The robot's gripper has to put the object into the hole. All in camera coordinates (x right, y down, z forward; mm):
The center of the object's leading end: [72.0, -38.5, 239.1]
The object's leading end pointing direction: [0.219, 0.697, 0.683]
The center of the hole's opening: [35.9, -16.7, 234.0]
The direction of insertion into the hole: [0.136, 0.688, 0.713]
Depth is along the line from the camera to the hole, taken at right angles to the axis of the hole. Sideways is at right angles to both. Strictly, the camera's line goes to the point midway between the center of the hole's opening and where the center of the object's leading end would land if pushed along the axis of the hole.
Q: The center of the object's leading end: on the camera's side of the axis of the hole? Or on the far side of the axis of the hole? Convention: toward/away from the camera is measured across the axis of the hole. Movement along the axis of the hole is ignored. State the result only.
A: far side
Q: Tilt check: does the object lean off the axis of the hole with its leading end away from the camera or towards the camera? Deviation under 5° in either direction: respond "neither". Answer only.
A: neither
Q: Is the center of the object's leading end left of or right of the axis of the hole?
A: right
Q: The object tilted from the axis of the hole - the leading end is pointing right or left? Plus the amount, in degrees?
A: right, 5°
